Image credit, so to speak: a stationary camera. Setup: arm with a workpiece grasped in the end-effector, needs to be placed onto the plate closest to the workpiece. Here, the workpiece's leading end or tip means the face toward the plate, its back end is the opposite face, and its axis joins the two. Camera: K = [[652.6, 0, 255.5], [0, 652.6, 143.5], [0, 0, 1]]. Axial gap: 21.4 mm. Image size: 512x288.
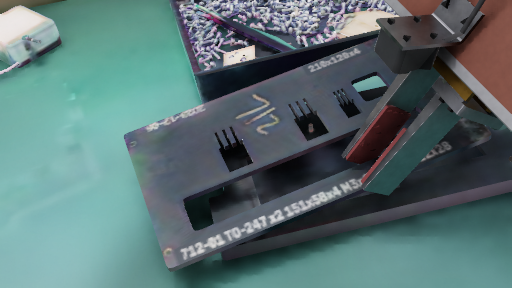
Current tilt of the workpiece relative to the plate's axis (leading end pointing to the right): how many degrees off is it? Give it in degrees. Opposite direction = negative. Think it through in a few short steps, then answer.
Leading end at [296, 138]
10 mm back along its center line: [295, 128]
If it were straight, that would be at [295, 127]
The difference has a component of 0.8 px to the left
At about 1.54 px/mm, that's 0.8 / 1.54 = 0.5 mm
Its back end leans asin(0.5 / 10) = 3° that way, so its leading end points to the right
Answer: +3

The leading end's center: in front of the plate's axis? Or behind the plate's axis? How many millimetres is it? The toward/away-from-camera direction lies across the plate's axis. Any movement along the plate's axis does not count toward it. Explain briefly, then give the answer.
Leading end at [296, 138], plate at [355, 148]
Gap along the axis ≈ 21.4 mm
Pushed straight on, it lands at [299, 162]
Its miss has a component of 11.3 px toward the viewer
Scale that way ≈ 0.98 px/mm
Offset = 11.3 / 0.98 = 11.5 mm
Answer: in front, 11.5 mm

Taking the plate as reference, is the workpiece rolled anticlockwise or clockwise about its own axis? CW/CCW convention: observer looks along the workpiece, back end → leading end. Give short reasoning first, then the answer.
Across its leading end, its midline runs from [144, 199] to [439, 81]
Matched to the plate, that would run from [141, 183] to [450, 94]
So it's rolled about 8° anticlockwise
Answer: anticlockwise

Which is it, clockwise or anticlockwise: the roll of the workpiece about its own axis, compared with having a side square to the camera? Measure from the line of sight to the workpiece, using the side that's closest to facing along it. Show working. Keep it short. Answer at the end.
Across its leading end, its midline runs from [144, 199] to [439, 81]
Square to the camera, that would run from [140, 166] to [458, 110]
So it's rolled about 16° anticlockwise
Answer: anticlockwise

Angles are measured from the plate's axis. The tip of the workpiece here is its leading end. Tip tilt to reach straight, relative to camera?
6° toward the camera.

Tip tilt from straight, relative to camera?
6° away from the camera.

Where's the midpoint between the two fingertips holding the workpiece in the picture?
[365, 174]

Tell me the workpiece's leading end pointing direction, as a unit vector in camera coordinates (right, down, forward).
[0.16, 0.67, 0.73]

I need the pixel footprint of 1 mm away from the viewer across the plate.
1.0
